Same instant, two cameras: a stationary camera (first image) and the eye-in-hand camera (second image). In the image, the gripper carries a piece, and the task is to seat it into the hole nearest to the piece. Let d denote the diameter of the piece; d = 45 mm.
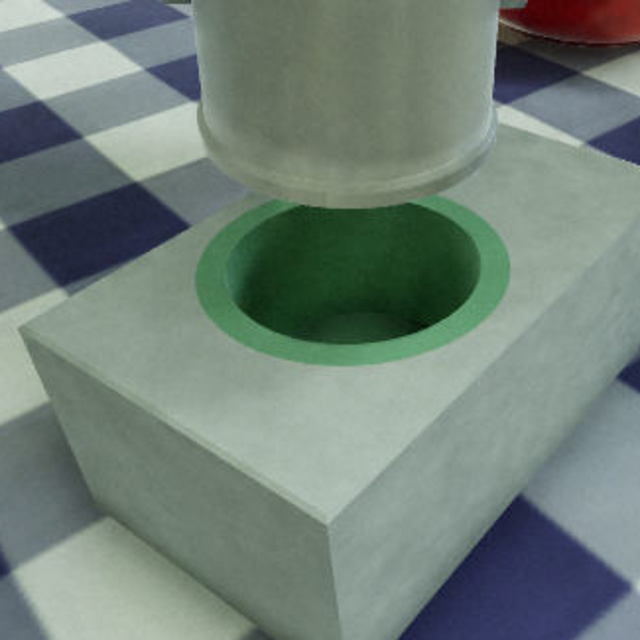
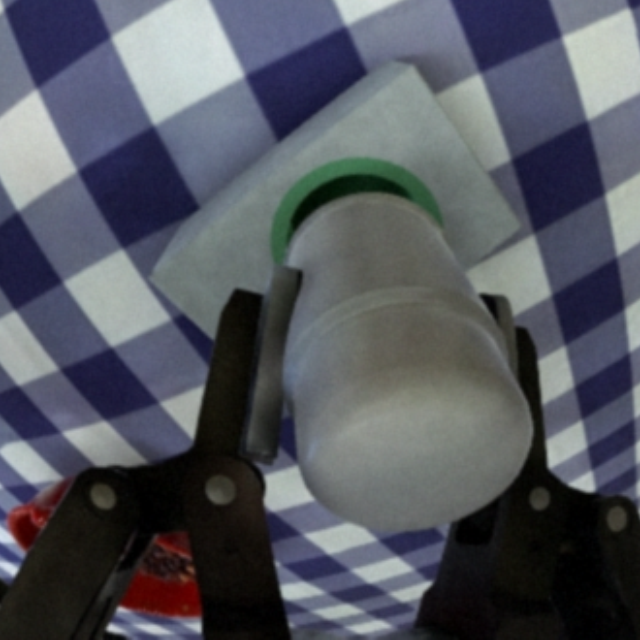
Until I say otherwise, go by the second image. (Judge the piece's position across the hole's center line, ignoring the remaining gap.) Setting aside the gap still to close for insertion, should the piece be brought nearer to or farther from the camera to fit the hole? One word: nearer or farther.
farther

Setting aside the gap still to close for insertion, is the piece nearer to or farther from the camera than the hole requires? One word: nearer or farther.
nearer

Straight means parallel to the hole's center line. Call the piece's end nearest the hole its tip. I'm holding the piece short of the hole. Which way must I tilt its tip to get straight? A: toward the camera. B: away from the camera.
A

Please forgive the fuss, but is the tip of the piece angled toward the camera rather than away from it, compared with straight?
No

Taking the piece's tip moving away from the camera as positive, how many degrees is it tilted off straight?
5°
